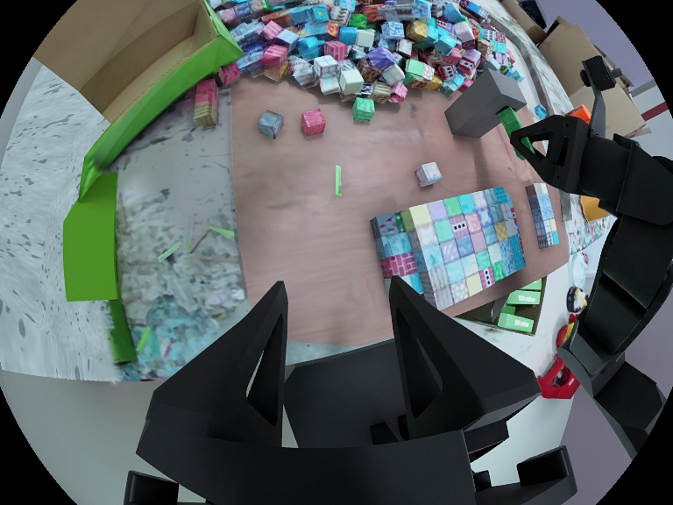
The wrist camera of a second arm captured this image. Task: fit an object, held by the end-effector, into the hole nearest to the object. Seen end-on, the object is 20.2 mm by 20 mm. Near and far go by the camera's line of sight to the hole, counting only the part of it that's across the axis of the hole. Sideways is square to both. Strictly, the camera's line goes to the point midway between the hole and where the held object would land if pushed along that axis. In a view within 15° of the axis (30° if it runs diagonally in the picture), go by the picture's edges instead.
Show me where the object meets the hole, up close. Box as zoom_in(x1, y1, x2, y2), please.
zoom_in(460, 50, 560, 150)
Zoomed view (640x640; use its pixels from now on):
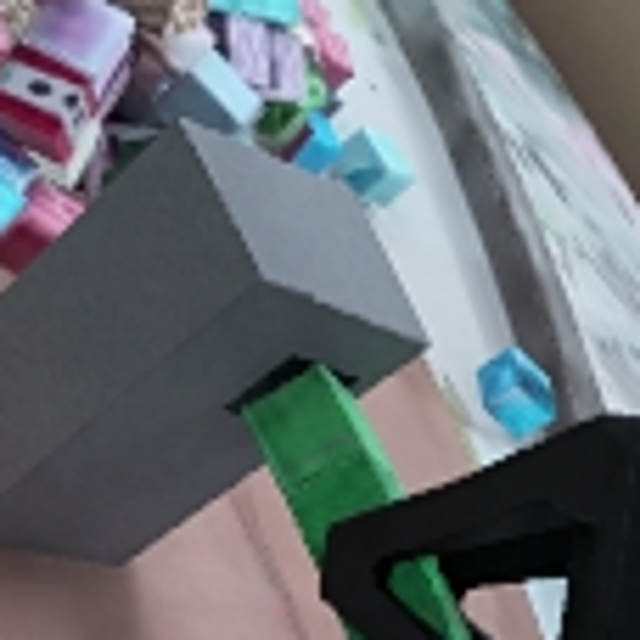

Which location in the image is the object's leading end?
(300, 406)

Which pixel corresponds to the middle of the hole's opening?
(290, 394)

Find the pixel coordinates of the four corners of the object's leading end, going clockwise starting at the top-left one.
(239, 409), (320, 361), (358, 403), (280, 447)

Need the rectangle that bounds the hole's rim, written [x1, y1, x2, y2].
[220, 354, 360, 430]

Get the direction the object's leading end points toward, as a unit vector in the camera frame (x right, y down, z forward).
[-0.14, -0.98, 0.16]

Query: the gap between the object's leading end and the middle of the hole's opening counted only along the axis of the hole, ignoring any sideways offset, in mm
2.8

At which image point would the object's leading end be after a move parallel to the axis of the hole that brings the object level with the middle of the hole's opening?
(294, 393)

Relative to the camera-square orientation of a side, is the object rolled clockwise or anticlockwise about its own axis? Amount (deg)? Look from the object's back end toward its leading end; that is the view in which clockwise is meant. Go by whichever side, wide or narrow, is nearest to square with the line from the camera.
Hard to tell from this view: somewhere between 2° anticlockwise and 30° anticlockwise. A closer look or another angle would help.

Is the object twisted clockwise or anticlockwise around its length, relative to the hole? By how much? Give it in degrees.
Hard to tell from this view: probably between 36° clockwise and 8° clockwise. A closer look or another angle would help.

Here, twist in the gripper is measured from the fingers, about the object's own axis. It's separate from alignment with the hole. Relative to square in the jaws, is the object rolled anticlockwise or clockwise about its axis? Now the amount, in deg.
Unclear from this view: somewhere between 34° clockwise and 6° clockwise. I'd look again from closer, or from another side.
